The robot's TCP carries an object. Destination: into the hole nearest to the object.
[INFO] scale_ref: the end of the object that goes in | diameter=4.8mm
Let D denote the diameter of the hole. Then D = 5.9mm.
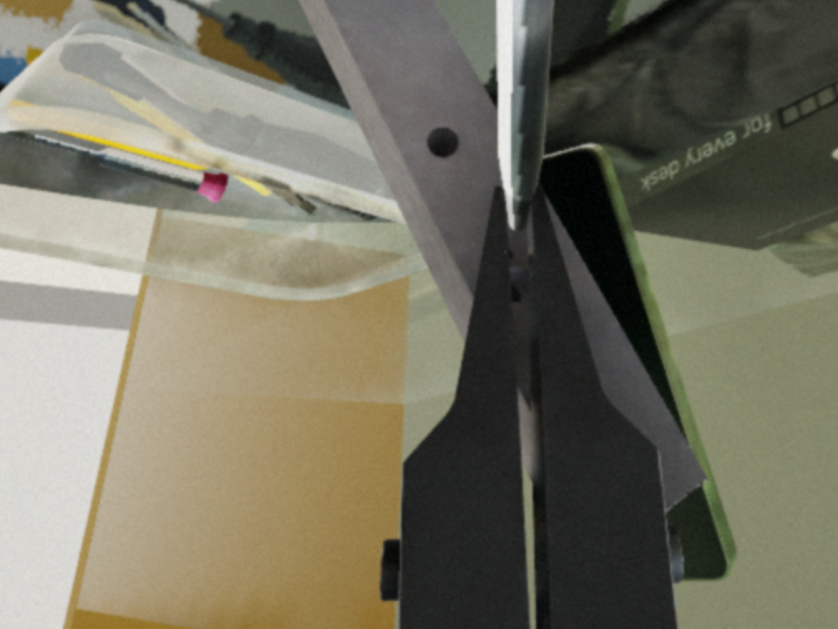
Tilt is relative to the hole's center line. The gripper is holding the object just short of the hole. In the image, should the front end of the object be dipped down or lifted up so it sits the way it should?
up
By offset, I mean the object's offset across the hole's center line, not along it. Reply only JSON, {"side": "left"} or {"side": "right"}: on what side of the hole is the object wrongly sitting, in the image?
{"side": "left"}
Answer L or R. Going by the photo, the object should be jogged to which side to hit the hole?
R
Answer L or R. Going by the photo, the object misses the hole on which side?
L
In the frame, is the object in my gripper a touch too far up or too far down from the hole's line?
up
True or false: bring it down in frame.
True
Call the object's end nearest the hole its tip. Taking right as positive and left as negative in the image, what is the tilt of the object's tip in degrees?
11°
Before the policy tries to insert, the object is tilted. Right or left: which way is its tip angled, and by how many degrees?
Right, 11 degrees
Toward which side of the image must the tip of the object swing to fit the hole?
Left
